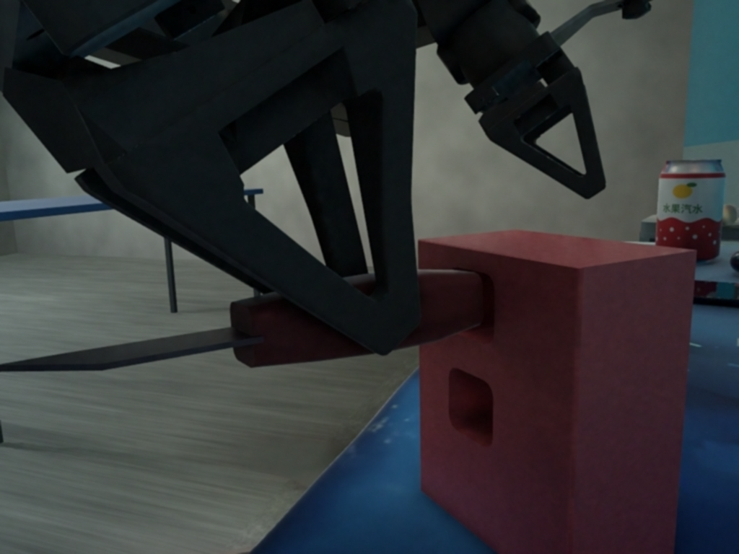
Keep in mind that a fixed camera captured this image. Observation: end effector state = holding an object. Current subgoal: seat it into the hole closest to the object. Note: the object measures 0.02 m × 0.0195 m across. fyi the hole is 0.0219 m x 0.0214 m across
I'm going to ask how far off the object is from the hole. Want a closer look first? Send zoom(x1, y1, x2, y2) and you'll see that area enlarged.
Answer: zoom(190, 140, 520, 470)
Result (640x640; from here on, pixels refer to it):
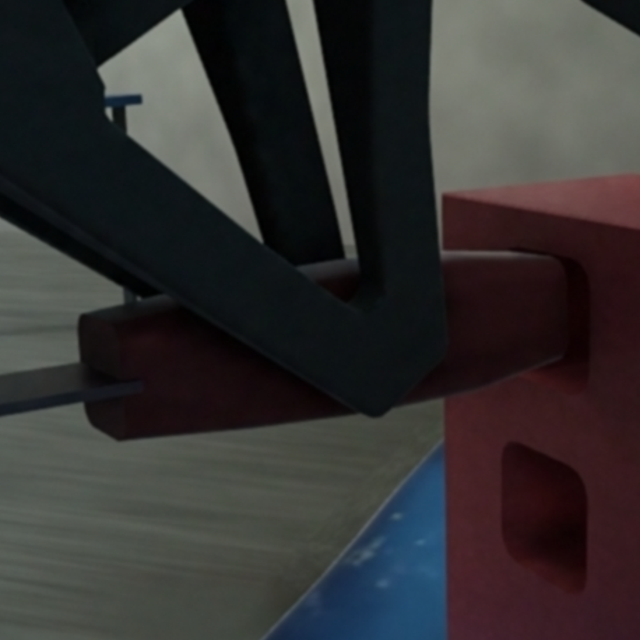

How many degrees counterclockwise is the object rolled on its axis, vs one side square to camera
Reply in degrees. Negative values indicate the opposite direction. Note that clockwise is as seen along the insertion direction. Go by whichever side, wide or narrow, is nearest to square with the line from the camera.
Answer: -12

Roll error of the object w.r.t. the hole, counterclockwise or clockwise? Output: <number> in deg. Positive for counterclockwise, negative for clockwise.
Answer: 4

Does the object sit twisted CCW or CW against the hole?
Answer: It sits twisted 4° CCW.

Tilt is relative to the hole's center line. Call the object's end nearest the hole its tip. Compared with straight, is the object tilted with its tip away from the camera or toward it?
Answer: It's tilted with its tip away from the camera.

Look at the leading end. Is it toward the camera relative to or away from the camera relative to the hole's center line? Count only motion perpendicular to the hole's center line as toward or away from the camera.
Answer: toward

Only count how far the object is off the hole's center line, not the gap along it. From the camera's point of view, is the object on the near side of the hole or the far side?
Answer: The near side.

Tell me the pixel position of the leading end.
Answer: (531, 304)

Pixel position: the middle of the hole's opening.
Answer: (543, 319)

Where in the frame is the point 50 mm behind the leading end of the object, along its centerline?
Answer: (239, 353)

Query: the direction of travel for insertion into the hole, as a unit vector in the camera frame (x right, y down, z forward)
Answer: [0.87, -0.11, 0.47]

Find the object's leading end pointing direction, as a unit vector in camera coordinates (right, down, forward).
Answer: [0.85, -0.11, 0.52]

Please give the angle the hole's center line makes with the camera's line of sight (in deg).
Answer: 53°

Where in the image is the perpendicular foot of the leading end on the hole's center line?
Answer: (527, 321)

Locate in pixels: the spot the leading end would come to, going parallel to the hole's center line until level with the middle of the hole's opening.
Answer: (547, 302)

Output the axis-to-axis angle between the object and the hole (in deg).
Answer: 3°
